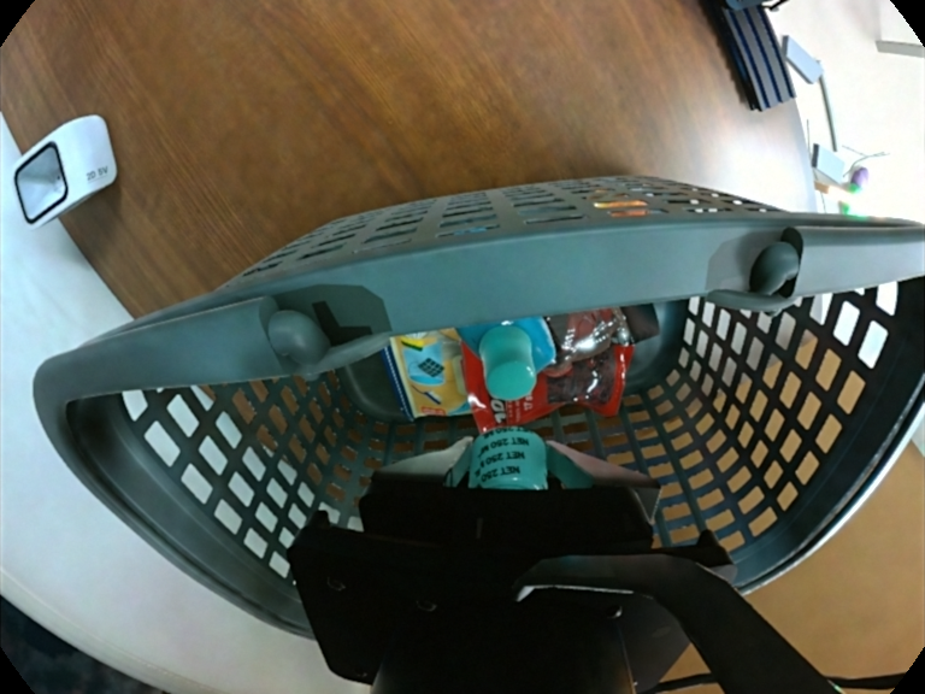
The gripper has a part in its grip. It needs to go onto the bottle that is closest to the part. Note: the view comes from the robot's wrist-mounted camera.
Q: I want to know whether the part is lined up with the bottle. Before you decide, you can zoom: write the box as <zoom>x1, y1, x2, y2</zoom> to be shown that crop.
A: <zoom>380, 330, 580, 530</zoom>
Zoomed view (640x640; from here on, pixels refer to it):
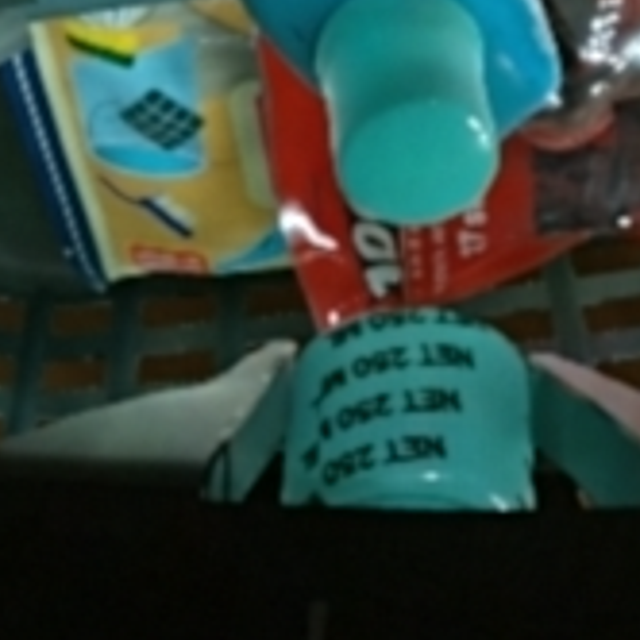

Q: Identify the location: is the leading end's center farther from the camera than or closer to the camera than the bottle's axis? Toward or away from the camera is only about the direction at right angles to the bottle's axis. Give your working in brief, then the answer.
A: Leading end at (409, 383), bottle at (417, 167)
Gap along the axis ≈ 27.5 mm
Pushed straight on, it lands at (393, 249)
Its miss has a component of 77.3 px farther from the camera
Scale that way ≈ 4.85 px/mm
Offset = 77.3 / 4.85 = 15.9 mm
Answer: farther

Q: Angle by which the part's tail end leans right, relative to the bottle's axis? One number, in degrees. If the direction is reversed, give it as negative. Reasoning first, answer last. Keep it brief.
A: Leading end at (409, 383)
20 mm back along its center line: (407, 499)
If it were straight, that would be at (422, 499)
The difference has a component of 14.3 px left
At about 7.75 px/mm, that's 14.3 / 7.75 = 1.8 mm
Its tail end leans asin(1.8 / 20) = 5° that way, so its leading end points right
Answer: -5

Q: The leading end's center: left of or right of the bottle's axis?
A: left
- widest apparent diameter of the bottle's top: 162 px
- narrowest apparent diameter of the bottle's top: 122 px
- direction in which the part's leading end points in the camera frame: [0.09, -0.56, 0.82]
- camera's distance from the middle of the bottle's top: 18.1 cm
